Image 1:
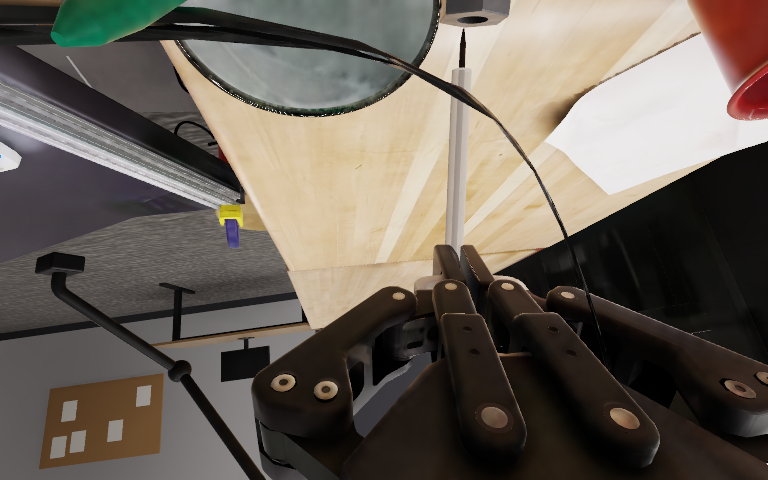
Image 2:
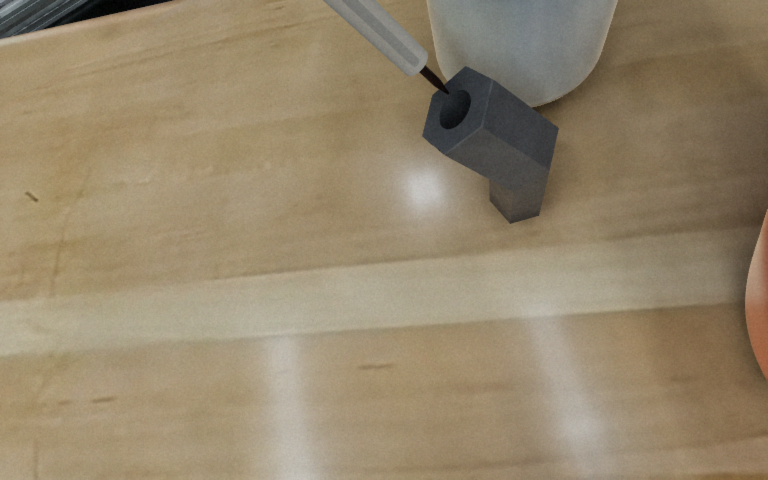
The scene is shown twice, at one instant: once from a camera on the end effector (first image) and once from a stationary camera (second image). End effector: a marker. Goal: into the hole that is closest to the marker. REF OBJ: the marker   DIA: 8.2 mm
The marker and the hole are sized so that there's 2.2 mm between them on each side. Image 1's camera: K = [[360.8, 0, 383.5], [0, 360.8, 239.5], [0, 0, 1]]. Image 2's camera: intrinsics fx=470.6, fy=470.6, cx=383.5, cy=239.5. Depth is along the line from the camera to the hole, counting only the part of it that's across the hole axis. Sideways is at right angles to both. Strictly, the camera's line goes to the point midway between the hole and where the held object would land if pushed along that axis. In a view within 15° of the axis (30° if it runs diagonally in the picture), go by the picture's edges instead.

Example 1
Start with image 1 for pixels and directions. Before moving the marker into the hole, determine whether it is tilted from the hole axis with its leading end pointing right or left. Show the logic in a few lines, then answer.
Leading end at (463, 28)
50 mm back along its center line: (458, 154)
If it were straight, that would be at (452, 153)
The difference has a component of 5.1 px right
At about 2.29 px/mm, that's 5.1 / 2.29 = 2.2 mm
Its rear end leans asin(2.2 / 50) = 3° that way, so its leading end points left
=> Left
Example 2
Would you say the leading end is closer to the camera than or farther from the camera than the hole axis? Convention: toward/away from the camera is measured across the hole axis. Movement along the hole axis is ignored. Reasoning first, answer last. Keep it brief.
Image 1: leading end at (463, 28), hole at (472, 20)
Image 2: leading end at (448, 93), hole at (454, 109)
Let g be the gap along the axis, d the offset away from image 1's camera, and s the offset to the right in image 1
s ≈ -3.3 mm
In image 1 it looks 2.9 mm out along the axis: 0.98 g + 0.21 d = 2.9
In image 2 it looks -2.9 mm across the axis (down is positive): 0.95 d + 0.31 s = -2.9
Solving: g = 3.4 mm, d = -2.0 mm
=> Closer
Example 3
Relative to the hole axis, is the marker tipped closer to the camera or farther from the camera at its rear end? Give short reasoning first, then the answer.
If it were straight, the marker would be seen about 79° from end-on
It's seen about 70° from end-on
Its rear end leans 79 - 70 = 9° closer to the camera, so its leading end points farther from the camera
=> Closer
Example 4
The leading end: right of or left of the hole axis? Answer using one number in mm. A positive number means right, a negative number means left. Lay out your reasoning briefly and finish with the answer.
Leading end at (463, 28), hole at (472, 20)
Gap along the axis ≈ 3.4 mm
Pushed straight in, it lands at (464, 19)
Its miss has a component of 8.3 px left
Scale that way ≈ 2.51 px/mm
Offset = 8.3 / 2.51 = 3.3 mm
=> -3.3
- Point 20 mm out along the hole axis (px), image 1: (467, 73)
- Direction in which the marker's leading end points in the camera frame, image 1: [0.01, -0.98, -0.18]
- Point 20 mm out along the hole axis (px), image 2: (406, 78)
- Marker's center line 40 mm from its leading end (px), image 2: (355, 5)
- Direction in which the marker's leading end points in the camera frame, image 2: [0.65, 0.31, 0.69]
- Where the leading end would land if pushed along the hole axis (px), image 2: (455, 98)
